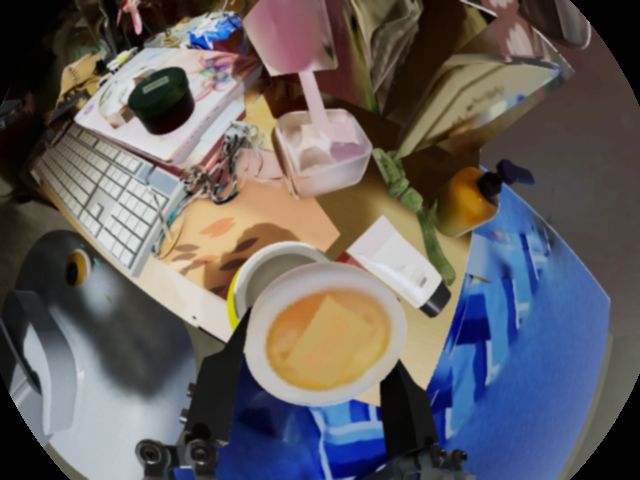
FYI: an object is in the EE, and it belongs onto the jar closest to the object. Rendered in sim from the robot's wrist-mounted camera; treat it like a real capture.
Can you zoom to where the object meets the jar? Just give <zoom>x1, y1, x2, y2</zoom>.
<zoom>210, 190, 470, 450</zoom>
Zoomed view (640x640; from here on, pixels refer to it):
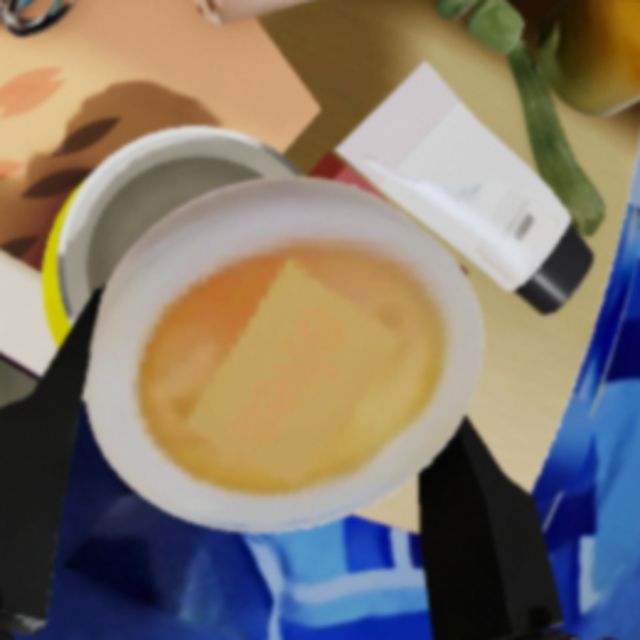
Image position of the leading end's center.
(280, 352)
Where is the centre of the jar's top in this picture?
(197, 265)
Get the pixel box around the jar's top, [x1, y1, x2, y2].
[58, 128, 337, 405]
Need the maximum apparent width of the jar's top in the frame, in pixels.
285 px
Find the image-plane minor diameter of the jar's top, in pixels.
277 px
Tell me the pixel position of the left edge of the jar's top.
(56, 259)
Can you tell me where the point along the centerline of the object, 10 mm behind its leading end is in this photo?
(291, 382)
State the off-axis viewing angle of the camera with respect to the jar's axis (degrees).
3 deg
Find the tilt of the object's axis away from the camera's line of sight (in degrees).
34 deg
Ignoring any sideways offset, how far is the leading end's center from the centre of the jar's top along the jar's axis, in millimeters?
Unclear when looking along the axis: roughly 14 to 28 mm. A look from the side would settle it.
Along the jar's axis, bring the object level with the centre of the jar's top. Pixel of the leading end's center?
(271, 344)
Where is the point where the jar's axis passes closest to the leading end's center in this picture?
(195, 262)
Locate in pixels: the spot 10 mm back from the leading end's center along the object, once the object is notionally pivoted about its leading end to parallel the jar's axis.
(286, 359)
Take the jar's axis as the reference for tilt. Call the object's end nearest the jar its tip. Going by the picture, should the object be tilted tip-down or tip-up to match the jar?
tip-down
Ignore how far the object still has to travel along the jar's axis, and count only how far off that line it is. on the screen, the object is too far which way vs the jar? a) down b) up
a
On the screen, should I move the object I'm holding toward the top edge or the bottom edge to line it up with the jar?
top
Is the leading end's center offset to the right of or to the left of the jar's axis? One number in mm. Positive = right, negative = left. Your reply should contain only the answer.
+16
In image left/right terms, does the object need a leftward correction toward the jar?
Yes
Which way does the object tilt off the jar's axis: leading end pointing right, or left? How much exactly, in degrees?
Left, 6 deg
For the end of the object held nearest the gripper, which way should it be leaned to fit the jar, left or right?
left
